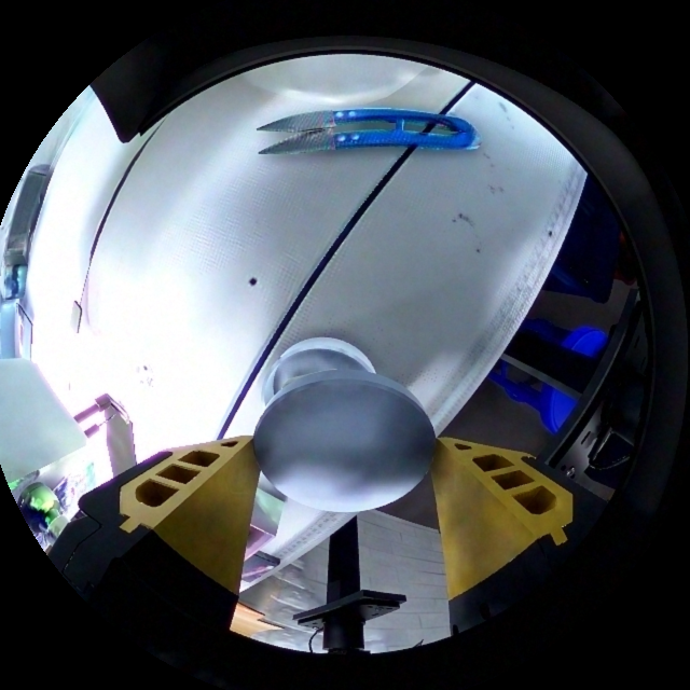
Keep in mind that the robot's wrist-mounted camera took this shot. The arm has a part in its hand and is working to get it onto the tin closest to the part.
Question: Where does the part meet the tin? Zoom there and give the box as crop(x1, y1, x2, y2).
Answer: crop(230, 270, 520, 560)
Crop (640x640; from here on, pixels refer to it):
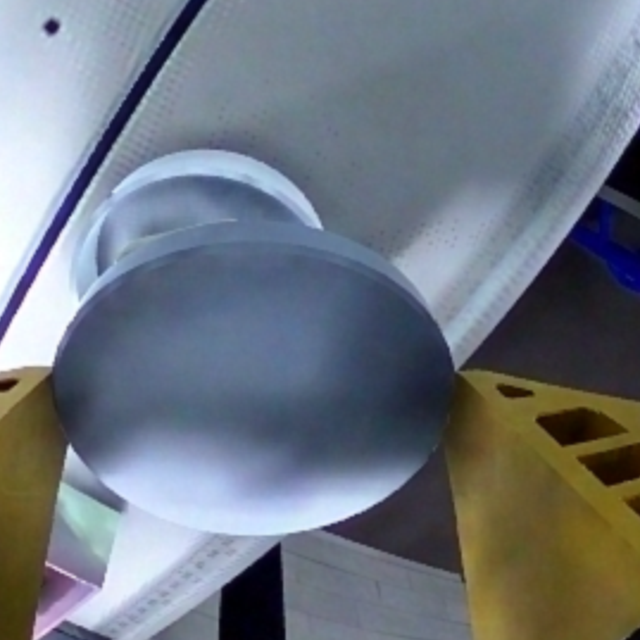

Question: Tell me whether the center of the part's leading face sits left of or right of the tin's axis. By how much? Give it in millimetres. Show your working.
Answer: Leading end at (253, 395), tin at (201, 300)
Gap along the axis ≈ 36.9 mm
Pushed straight on, it lands at (253, 302)
Its miss has a component of 52.3 px right
Scale that way ≈ 4.26 px/mm
Offset = 52.3 / 4.26 = 12.3 mm
Final answer: 12.3 mm right

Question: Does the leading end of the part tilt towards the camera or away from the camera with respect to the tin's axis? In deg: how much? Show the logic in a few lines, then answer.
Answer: Leading end at (253, 395)
10 mm back along its center line: (253, 435)
If it were straight, that would be at (253, 431)
The difference has a component of 4.2 px away from the camera
At about 4.57 px/mm, that's 4.2 / 4.57 = 0.9 mm
Its back end leans asin(0.9 / 10) = 5° that way, so its leading end points towards the camera
Final answer: 5 degrees towards

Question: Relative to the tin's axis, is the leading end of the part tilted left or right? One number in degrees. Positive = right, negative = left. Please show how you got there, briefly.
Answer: Leading end at (253, 395)
10 mm back along its center line: (253, 435)
If it were straight, that would be at (253, 431)
The difference has a component of 0.4 px right
At about 6.22 px/mm, that's 0.4 / 6.22 = 0.1 mm
Its back end leans asin(0.1 / 10) = 1° that way, so its leading end points left
Final answer: -1

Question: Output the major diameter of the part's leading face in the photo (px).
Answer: 380

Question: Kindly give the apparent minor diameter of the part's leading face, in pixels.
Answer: 287

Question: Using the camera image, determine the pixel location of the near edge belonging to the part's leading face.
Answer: (277, 221)

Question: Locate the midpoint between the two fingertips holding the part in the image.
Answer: (253, 398)

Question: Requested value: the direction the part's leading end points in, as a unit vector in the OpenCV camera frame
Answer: [0.00, -0.32, 0.95]

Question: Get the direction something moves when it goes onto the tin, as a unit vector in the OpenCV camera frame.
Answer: [0.00, -0.23, 0.97]

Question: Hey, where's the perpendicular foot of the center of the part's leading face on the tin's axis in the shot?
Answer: (183, 392)
